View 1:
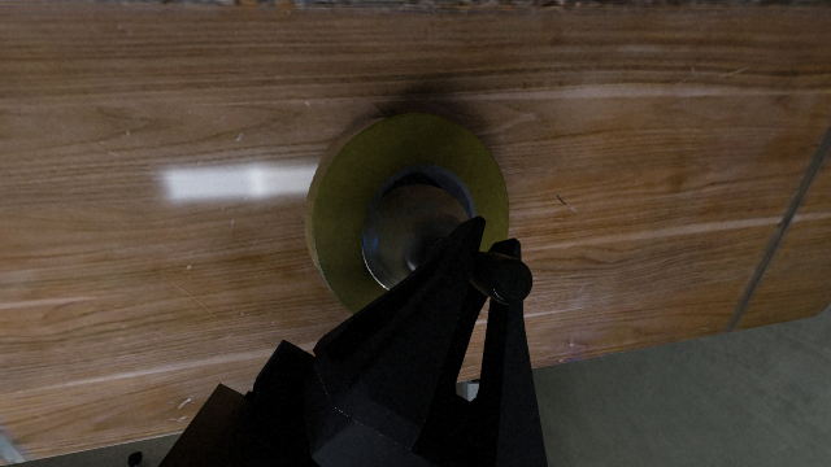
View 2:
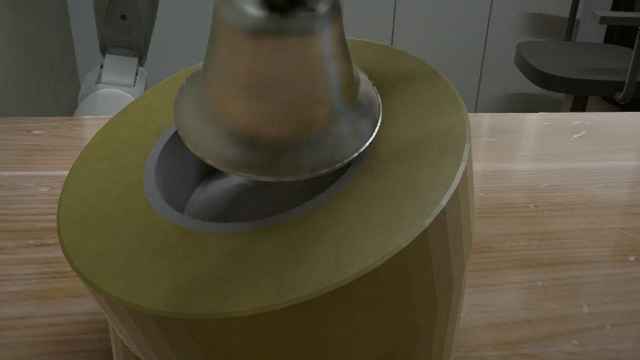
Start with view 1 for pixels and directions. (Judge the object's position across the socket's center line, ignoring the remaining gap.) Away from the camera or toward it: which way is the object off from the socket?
toward

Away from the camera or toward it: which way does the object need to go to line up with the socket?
away

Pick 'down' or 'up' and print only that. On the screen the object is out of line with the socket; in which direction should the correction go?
up

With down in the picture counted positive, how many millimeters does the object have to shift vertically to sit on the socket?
-10.6 mm

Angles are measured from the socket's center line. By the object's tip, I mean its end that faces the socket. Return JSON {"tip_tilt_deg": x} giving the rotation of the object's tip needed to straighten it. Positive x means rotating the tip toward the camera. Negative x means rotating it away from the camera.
{"tip_tilt_deg": 15}

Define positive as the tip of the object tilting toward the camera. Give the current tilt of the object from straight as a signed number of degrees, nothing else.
-15

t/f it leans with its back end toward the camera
true
